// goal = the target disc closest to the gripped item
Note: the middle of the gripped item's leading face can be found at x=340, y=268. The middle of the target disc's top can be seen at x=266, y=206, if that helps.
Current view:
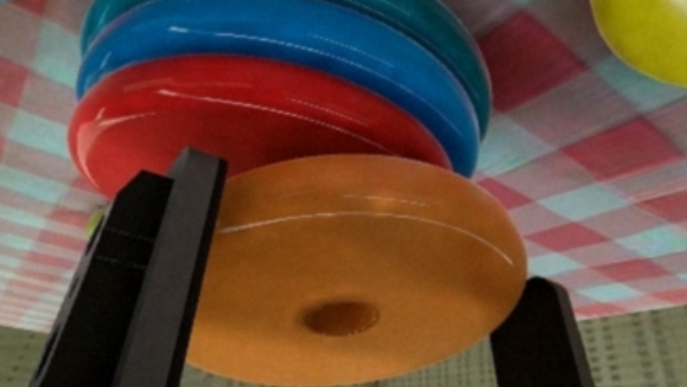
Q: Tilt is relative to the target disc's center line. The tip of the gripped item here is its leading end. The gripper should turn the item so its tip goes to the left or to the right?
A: So the tip goes to the right.
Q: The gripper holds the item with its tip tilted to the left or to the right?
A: The tip is tilted to the left.
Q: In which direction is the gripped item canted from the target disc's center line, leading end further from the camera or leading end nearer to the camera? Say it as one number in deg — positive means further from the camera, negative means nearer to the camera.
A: +16
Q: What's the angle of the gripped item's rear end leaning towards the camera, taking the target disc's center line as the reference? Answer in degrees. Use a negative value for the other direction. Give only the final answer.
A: +16
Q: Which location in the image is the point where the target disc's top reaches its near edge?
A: x=266, y=107
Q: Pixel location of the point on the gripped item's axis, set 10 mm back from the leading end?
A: x=342, y=307
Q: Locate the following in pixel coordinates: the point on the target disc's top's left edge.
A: x=78, y=176
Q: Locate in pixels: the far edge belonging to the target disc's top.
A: x=266, y=258
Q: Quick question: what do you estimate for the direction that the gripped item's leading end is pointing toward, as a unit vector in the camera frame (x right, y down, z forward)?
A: [-0.11, -0.66, 0.74]
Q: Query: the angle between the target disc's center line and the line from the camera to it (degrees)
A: 68
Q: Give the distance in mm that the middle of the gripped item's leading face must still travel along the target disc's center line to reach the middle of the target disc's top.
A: 14 mm
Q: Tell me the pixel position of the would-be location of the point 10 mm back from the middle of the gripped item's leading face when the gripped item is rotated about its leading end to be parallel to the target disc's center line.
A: x=334, y=311
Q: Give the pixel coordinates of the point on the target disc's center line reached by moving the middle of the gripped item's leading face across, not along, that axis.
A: x=253, y=259
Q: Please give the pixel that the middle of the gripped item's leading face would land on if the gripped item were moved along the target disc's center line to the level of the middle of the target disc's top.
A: x=347, y=215
